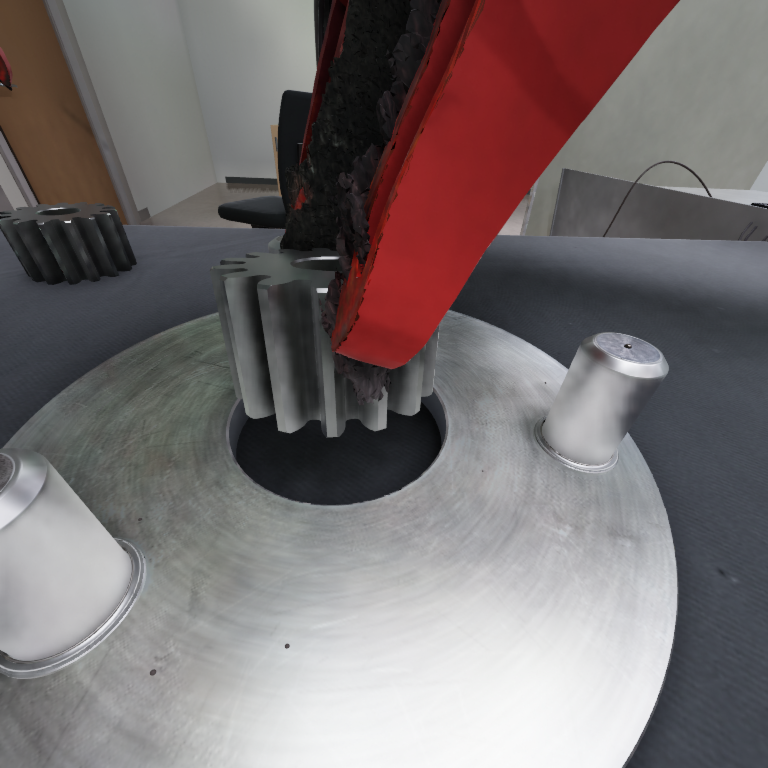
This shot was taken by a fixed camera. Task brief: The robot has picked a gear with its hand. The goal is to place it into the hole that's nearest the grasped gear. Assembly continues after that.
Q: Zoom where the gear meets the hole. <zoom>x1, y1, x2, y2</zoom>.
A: <zoom>120, 220, 550, 650</zoom>
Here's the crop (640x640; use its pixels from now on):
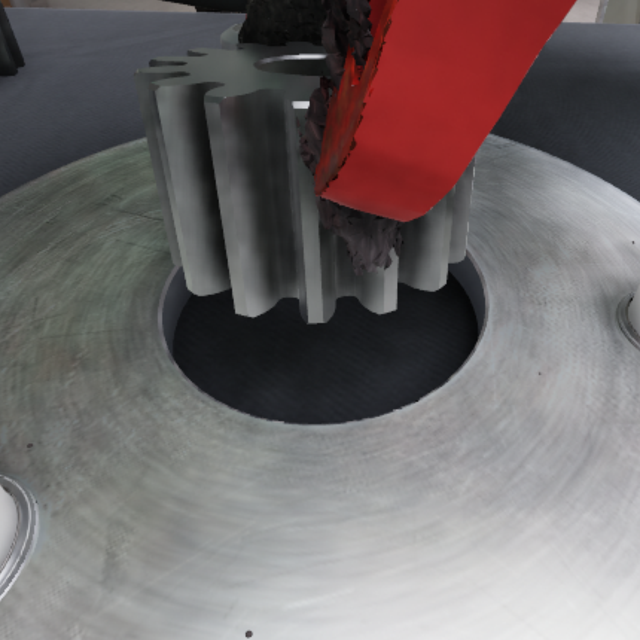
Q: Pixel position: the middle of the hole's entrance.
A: (328, 283)
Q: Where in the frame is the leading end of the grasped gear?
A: (324, 238)
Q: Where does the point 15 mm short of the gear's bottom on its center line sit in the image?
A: (319, 142)
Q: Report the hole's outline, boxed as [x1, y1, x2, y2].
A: [162, 199, 483, 420]
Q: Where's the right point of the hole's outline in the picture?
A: (481, 275)
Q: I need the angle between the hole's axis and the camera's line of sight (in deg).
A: 48
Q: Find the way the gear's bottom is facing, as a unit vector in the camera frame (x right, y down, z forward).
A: [-0.03, 0.88, 0.48]
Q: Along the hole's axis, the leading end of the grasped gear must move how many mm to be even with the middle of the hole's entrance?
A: 9.2 mm
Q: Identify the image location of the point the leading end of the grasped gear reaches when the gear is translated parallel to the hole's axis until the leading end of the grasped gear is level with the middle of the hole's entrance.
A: (326, 284)
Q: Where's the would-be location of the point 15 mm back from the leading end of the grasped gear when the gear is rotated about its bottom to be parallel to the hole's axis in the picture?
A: (320, 148)
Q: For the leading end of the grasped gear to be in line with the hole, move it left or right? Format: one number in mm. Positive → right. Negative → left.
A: 0.4
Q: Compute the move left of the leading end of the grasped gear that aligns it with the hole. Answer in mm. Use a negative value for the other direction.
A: -0.4
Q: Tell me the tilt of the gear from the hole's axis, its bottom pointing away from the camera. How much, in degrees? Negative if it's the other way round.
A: -9
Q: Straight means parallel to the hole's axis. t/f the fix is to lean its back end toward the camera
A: true
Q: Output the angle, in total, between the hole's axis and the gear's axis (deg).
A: 9
